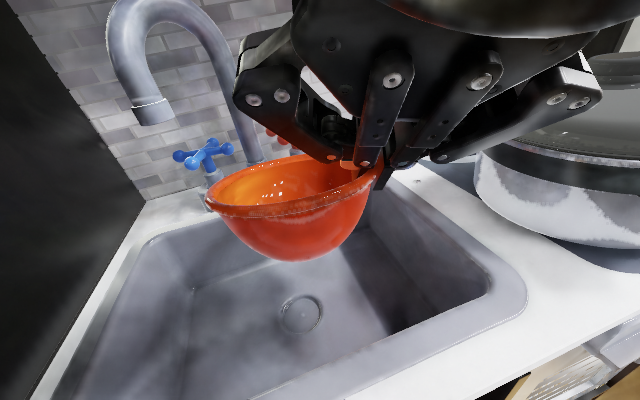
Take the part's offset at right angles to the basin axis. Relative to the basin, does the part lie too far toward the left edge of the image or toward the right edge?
It lies too far toward the right edge.
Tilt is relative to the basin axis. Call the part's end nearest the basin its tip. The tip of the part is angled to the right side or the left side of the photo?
It is angled to the left side.
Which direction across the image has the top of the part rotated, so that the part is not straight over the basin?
Right
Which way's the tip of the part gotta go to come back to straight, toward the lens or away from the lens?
Away
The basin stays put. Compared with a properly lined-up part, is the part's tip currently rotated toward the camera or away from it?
The tip is rotated 10° toward the camera.
